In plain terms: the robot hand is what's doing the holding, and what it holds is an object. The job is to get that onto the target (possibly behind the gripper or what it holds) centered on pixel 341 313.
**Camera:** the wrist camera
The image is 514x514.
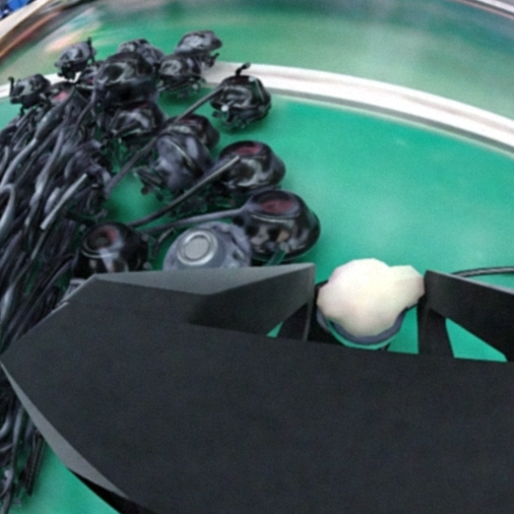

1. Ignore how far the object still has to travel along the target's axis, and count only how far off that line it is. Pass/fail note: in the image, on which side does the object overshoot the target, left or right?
Right
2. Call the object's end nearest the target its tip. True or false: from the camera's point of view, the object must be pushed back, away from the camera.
True
